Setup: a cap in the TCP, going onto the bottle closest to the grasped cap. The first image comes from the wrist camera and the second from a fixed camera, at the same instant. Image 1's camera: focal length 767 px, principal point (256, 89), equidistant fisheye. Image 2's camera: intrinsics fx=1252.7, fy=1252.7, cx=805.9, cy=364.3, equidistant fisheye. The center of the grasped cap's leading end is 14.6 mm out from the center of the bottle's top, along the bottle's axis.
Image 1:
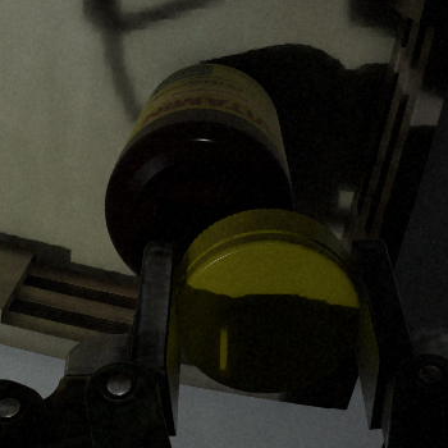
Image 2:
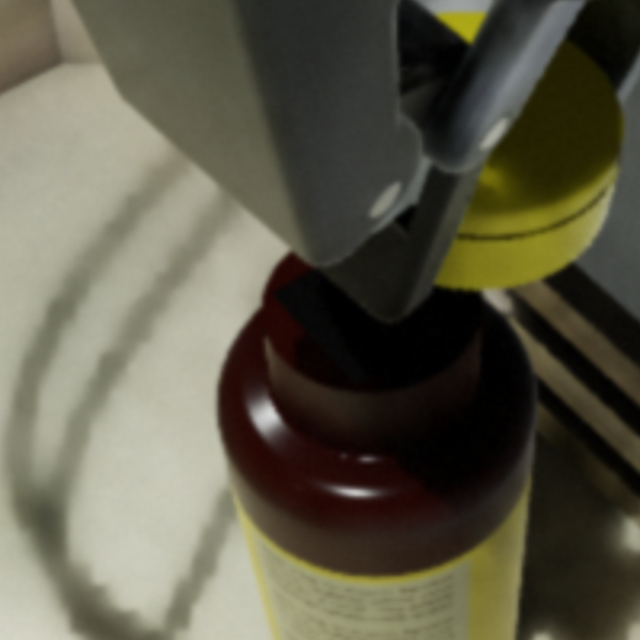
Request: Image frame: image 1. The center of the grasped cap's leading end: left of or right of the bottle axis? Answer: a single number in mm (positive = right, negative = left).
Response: 16.5

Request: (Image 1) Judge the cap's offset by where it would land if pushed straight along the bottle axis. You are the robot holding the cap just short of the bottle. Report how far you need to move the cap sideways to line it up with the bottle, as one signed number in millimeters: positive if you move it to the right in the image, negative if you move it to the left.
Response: -16.5 mm

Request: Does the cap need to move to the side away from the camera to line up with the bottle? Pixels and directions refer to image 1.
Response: No

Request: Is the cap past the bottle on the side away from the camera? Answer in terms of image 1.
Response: Yes

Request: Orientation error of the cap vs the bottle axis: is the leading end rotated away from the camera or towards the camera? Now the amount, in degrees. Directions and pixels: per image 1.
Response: 5° towards

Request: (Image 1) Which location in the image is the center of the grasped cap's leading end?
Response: (265, 287)

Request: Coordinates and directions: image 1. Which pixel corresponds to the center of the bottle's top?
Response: (195, 245)

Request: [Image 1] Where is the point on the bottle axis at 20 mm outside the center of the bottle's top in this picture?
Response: (190, 283)

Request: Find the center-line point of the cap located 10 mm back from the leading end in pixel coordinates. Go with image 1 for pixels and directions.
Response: (267, 312)

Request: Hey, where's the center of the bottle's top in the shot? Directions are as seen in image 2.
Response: (371, 301)

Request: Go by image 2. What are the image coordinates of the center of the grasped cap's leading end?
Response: (468, 177)

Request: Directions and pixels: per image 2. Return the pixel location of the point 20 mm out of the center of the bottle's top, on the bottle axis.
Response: (368, 201)

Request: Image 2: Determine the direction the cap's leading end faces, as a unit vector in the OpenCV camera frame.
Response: [-0.31, 0.57, 0.76]

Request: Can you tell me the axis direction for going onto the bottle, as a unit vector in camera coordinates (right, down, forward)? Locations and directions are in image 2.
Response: [-0.24, 0.61, 0.75]

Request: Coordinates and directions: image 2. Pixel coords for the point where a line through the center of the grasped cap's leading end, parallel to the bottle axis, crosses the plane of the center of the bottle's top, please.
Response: (464, 249)

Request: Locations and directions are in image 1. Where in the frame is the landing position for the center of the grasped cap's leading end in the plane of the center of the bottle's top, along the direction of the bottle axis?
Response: (263, 260)

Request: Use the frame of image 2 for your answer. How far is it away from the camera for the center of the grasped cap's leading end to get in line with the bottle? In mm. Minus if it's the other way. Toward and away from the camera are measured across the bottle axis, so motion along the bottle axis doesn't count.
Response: -10.1

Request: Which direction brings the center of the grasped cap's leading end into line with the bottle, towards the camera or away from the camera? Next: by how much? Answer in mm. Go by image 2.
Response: 10.1 mm towards

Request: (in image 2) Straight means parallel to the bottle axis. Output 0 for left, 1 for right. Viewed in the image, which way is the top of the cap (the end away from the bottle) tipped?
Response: 1

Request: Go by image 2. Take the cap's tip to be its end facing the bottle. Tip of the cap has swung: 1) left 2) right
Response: 1
